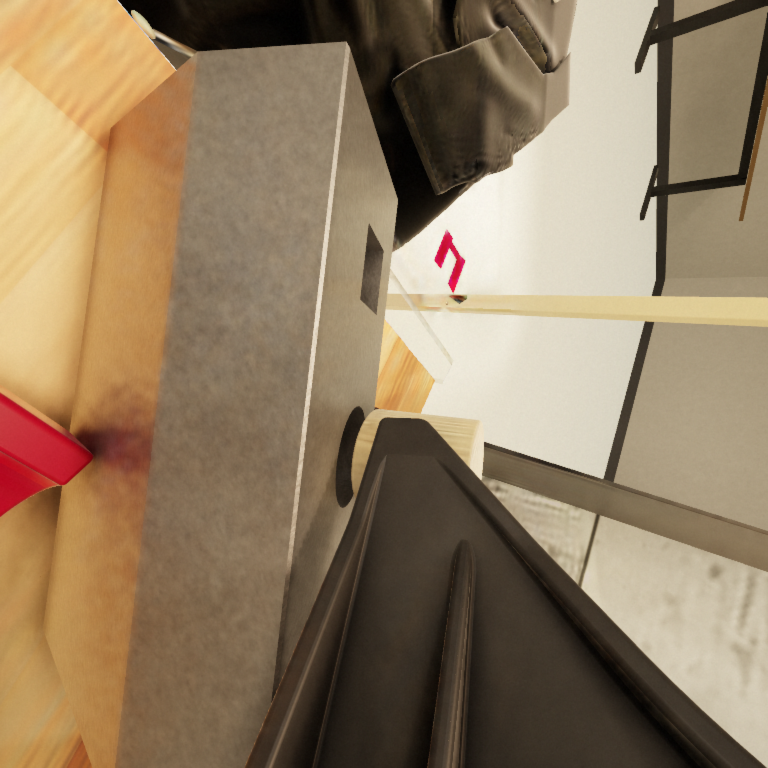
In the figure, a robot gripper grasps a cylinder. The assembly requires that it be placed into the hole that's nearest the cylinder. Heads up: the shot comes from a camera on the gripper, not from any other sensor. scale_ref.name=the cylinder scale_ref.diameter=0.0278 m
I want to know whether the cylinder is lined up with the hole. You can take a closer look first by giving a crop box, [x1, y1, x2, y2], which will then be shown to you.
[250, 370, 500, 620]
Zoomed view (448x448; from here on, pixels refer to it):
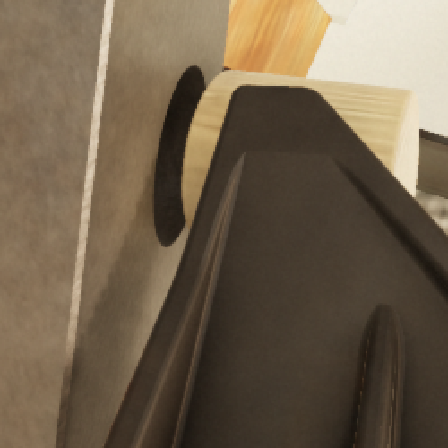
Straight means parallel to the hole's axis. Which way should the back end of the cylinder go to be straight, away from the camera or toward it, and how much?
Away from the camera, 10 degrees.
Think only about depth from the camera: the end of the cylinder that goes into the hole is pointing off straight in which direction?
Away from the camera
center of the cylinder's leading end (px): x=219, y=155
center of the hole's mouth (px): x=183, y=154
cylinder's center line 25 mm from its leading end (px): x=374, y=180
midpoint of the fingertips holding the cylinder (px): x=297, y=133
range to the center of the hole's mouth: 11.2 cm
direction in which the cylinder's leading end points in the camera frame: [-0.93, -0.08, 0.36]
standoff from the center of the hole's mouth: 5 mm
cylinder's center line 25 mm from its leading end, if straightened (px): x=376, y=179
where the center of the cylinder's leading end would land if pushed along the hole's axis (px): x=186, y=150
